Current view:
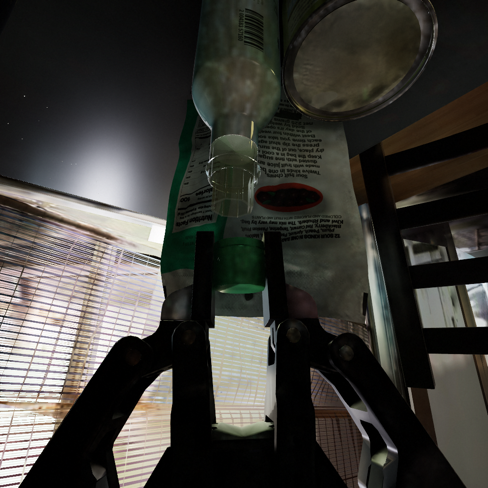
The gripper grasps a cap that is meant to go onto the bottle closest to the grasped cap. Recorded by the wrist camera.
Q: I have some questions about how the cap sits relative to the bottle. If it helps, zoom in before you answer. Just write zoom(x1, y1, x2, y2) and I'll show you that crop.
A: zoom(150, 160, 300, 310)
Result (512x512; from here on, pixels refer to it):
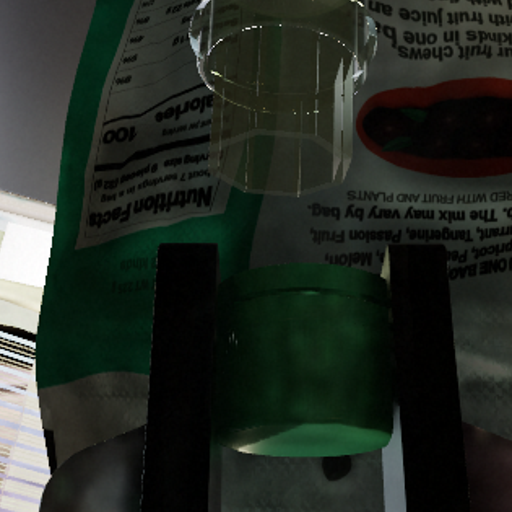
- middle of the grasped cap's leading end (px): [305, 295]
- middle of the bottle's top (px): [278, 165]
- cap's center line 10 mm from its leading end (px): [305, 367]
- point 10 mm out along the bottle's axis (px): [275, 233]
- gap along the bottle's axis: 16.8 mm
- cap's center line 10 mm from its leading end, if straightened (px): [303, 367]
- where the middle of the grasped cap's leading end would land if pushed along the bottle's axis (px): [309, 182]
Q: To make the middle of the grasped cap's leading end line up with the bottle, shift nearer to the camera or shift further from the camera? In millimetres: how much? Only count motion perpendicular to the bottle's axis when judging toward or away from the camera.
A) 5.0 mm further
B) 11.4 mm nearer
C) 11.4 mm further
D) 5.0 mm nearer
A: D
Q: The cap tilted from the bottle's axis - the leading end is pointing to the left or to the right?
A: left
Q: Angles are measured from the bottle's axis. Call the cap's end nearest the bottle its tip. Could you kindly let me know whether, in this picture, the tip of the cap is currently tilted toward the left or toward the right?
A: The tip is tilted toward the left.
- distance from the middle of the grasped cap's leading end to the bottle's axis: 6.6 mm
